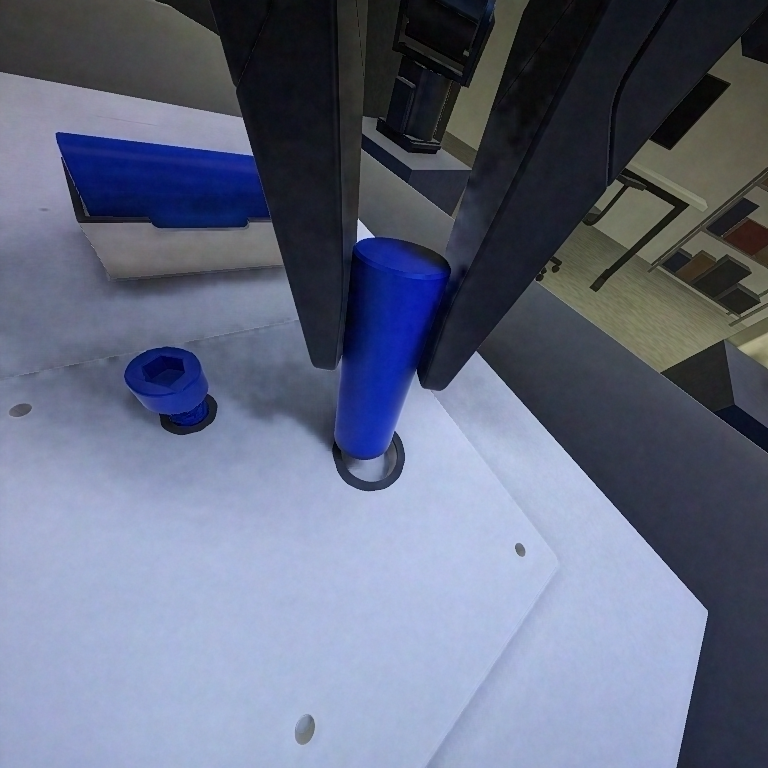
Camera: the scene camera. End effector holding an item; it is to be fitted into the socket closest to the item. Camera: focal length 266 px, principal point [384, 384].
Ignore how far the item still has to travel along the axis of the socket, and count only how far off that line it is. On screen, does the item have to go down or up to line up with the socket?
Down

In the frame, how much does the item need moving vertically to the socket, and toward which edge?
3.0 mm, toward the bottom edge

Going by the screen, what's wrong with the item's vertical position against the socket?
It's high

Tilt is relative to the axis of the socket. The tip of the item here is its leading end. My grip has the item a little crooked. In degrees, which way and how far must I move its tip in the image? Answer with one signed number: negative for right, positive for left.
6°

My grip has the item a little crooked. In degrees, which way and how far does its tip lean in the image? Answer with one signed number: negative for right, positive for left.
-6°

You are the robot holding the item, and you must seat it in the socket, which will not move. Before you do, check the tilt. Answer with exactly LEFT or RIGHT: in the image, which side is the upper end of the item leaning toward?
LEFT

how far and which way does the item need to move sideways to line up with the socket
3.3 mm right

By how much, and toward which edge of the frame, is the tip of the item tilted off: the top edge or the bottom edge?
11° toward the bottom edge

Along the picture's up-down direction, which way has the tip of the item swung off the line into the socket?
Downward
